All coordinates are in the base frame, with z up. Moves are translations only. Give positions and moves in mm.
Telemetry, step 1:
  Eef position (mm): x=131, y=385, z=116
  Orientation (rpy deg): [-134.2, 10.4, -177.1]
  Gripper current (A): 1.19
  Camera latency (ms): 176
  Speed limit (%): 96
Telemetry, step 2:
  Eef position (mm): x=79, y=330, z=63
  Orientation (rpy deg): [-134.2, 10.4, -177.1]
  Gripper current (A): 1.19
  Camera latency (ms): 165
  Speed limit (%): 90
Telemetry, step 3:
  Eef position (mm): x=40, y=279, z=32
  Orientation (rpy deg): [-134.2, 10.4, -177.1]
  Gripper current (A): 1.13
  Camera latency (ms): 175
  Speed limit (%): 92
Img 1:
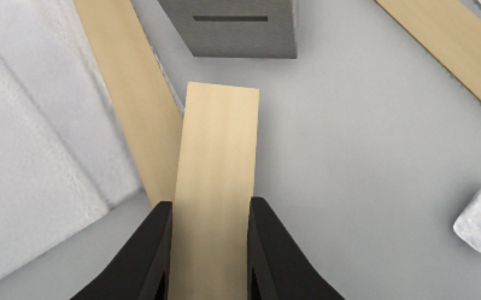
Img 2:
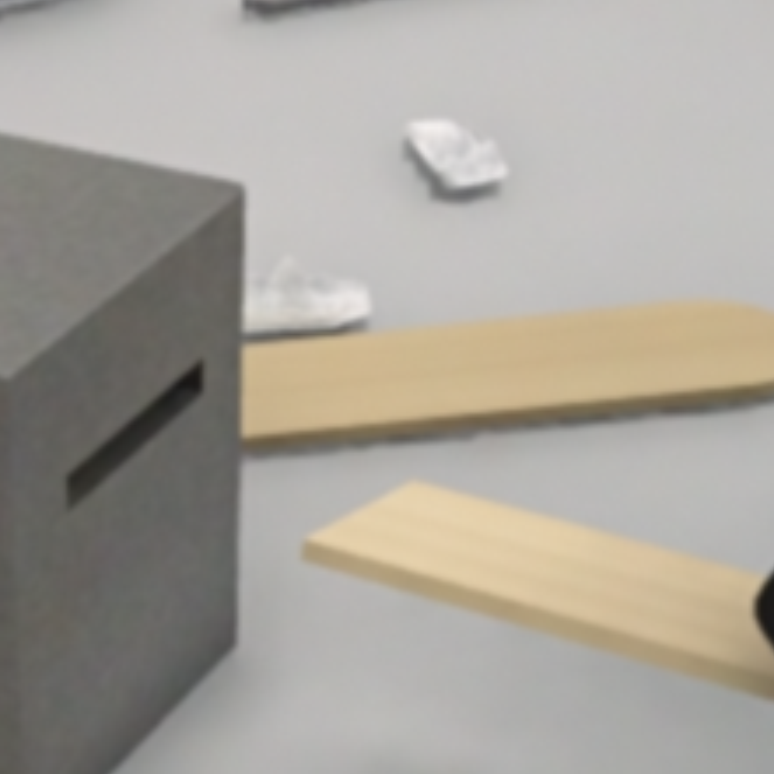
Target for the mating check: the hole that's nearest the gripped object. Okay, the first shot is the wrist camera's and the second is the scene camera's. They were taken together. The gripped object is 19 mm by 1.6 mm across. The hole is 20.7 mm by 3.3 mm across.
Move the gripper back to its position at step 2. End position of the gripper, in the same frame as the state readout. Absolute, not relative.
x=79, y=330, z=63

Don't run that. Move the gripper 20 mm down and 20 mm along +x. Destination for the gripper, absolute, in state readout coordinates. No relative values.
x=60, y=279, z=12
